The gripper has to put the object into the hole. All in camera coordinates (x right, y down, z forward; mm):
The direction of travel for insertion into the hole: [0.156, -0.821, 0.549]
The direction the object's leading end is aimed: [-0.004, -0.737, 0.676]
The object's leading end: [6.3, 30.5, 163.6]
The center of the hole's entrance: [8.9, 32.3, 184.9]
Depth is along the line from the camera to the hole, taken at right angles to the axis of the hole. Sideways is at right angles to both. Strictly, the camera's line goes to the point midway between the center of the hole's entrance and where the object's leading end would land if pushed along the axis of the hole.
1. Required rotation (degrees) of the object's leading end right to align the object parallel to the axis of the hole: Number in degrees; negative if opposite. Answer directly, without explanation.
+9
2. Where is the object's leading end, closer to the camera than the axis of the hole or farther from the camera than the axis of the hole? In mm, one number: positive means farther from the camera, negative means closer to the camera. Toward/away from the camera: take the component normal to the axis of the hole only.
-19
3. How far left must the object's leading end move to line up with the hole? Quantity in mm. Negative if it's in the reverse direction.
-1
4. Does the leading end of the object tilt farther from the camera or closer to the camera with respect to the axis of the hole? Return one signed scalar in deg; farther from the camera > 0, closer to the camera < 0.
+9
